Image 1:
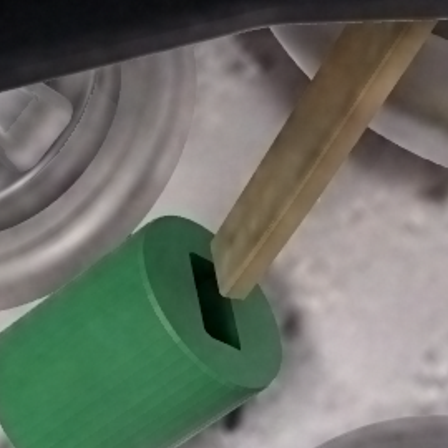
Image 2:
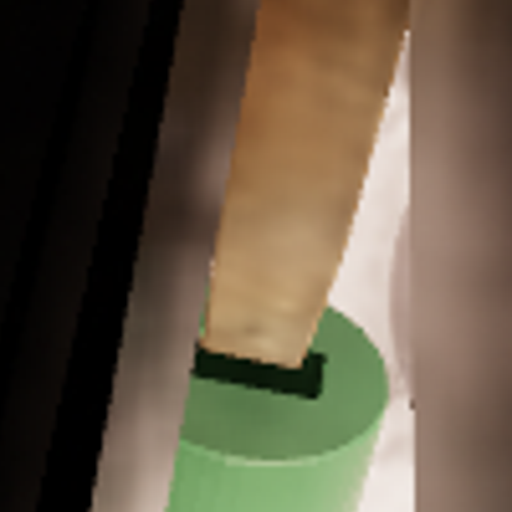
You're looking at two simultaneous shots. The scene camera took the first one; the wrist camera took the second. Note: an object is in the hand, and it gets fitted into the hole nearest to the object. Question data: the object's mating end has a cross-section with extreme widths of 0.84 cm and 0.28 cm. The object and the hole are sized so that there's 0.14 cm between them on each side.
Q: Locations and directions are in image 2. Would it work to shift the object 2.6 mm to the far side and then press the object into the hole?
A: Not yet. Tilt the object's rear end 23° to the far side, pivoting on its leading end. Then make that move, and push it straight in.
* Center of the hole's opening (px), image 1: [214, 300]
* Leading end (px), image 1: [226, 270]
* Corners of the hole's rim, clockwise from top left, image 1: [188, 249], [223, 268], [242, 351], [205, 334]
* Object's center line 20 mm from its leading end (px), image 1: [309, 143]
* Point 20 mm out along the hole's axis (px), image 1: [356, 200]
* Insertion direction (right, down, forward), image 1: [-0.76, 0.53, 0.38]
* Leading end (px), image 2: [253, 342]
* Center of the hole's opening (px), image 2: [252, 363]
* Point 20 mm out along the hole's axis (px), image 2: [296, 148]
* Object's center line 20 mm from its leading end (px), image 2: [283, 201]
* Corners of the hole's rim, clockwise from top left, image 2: [185, 326], [327, 353], [321, 401], [174, 373]
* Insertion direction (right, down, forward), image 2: [-0.17, 0.86, 0.49]
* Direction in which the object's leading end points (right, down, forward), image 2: [-0.12, 0.60, 0.79]
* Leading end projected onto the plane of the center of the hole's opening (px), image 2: [245, 384]
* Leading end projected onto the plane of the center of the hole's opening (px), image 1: [198, 290]
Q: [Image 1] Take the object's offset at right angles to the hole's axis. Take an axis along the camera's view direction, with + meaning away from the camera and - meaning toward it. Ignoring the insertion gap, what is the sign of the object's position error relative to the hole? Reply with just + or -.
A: -
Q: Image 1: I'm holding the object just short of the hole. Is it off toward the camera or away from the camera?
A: It's off toward the camera.
